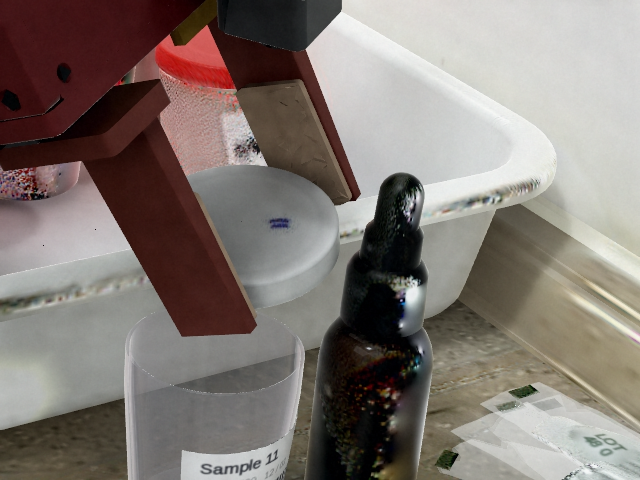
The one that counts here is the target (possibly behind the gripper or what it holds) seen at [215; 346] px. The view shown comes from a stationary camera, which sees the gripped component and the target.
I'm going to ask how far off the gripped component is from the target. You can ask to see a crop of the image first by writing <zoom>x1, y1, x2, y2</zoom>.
<zoom>10, 120, 350, 460</zoom>
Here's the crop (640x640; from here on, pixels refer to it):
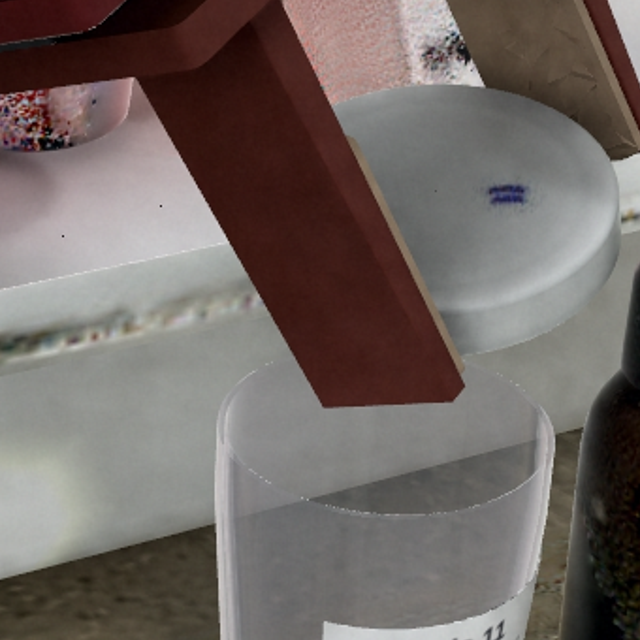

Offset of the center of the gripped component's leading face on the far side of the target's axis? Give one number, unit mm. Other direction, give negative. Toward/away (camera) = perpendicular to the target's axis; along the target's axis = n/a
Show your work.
Lower end at (436, 237), target at (387, 426)
Gap along the axis ≈ 26.7 mm
Pushed straight on, it lands at (422, 395)
Its miss has a component of 33.5 px away from the camera
Scale that way ≈ 3.4 px/mm
Offset = 33.5 / 3.4 = 9.9 mm
So: 9.9

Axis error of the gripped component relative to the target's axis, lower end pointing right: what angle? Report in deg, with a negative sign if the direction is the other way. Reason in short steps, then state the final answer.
Lower end at (436, 237)
10 mm back along its center line: (434, 184)
If it were straight, that would be at (441, 176)
The difference has a component of 6.7 px left
At about 6.92 px/mm, that's 6.7 / 6.92 = 1.0 mm
Its rear end leans asin(1.0 / 10) = 6° that way, so its lower end points right
So: 6

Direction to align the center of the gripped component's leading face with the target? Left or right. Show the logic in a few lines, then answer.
Lower end at (436, 237), target at (387, 426)
Gap along the axis ≈ 26.7 mm
Pushed straight on, it lands at (422, 395)
Its miss has a component of 32.3 px right
Scale that way ≈ 6.73 px/mm
Offset = 32.3 / 6.73 = 4.8 mm
So: left

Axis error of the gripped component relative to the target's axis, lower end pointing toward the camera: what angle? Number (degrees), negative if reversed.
-12

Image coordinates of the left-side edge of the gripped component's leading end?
(251, 236)

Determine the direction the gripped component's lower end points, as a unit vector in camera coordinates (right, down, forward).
[0.00, 0.78, 0.63]

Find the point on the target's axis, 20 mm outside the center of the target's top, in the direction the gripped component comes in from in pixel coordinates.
(397, 307)

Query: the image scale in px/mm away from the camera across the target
3.5

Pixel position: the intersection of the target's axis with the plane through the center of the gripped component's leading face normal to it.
(400, 266)
